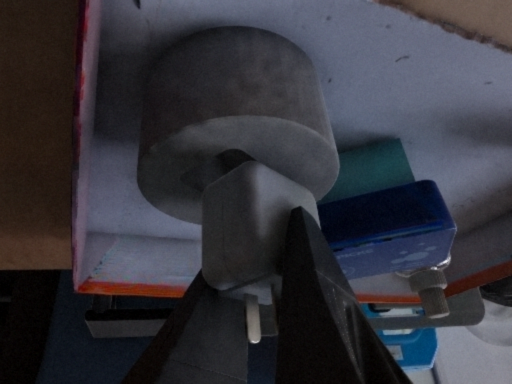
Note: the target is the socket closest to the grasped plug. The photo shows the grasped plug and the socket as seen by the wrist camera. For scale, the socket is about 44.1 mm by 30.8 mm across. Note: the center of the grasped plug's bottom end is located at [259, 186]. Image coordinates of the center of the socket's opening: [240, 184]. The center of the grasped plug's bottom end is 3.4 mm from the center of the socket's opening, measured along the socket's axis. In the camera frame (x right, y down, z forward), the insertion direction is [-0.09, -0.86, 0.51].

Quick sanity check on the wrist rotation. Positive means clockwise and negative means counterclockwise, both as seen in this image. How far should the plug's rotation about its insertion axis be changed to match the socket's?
7°

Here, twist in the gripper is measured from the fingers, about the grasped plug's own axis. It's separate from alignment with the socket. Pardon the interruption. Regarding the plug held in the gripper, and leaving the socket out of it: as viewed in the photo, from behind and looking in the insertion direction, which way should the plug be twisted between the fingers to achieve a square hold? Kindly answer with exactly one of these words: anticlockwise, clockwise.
clockwise

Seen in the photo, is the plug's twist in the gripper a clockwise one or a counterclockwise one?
It's a counterclockwise twist.

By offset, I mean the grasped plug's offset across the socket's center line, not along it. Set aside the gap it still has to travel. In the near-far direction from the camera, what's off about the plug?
It's too near the camera.

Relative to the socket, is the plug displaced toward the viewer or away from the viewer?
Toward the viewer

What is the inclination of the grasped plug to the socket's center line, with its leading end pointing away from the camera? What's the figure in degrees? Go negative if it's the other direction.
0

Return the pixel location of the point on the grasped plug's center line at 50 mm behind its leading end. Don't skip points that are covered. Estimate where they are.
[271, 313]

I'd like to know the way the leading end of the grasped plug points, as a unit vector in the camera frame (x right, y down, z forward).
[-0.08, -0.85, 0.51]

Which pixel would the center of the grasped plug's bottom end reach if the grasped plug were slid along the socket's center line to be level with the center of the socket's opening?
[258, 179]

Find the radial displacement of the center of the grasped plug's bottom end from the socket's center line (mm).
8.2 mm
